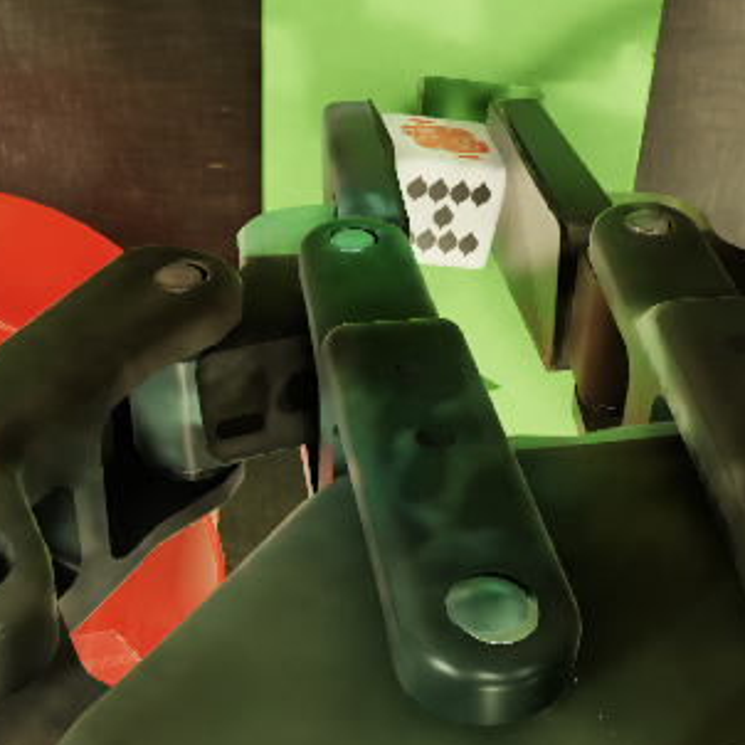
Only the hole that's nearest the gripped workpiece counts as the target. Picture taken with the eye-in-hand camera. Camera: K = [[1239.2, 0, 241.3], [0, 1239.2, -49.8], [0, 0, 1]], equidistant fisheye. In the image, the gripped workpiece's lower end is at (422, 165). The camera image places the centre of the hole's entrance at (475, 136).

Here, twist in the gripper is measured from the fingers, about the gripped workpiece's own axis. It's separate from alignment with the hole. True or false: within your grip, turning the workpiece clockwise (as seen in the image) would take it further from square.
True
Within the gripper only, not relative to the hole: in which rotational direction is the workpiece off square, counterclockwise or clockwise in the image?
Clockwise
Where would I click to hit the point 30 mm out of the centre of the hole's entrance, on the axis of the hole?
(451, 258)
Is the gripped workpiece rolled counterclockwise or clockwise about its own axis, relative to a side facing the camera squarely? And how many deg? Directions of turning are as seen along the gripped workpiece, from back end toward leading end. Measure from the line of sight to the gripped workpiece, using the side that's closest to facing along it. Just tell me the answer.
29 deg clockwise
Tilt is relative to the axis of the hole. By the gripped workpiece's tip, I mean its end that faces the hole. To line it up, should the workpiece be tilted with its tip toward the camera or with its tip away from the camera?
Tilt it 10° with its tip toward the camera.
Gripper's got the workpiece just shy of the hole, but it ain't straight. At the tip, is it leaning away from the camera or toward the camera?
Away
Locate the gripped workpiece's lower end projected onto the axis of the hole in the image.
(471, 155)
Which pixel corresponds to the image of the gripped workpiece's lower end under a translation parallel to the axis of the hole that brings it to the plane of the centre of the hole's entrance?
(427, 145)
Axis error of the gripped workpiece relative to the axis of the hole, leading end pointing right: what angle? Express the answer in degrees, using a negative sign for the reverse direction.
-16
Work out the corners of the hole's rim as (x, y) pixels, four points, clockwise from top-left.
(416, 74), (544, 88), (531, 194), (409, 180)
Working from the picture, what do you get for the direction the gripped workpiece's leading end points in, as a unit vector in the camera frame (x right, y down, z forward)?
[-0.03, -0.27, 0.96]
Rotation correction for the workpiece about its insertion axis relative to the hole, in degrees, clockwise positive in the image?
-8
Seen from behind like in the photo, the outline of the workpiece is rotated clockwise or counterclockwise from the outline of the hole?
clockwise
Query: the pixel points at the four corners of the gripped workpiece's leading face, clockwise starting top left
(378, 108), (487, 121), (464, 218), (358, 207)
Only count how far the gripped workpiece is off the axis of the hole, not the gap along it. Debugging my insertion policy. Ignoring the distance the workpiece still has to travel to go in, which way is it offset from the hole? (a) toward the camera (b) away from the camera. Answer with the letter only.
b
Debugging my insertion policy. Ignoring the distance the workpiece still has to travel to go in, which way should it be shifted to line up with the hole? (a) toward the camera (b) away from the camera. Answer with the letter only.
a
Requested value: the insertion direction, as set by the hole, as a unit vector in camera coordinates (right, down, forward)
[0.26, -0.39, 0.88]
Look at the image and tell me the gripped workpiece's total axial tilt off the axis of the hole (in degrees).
18
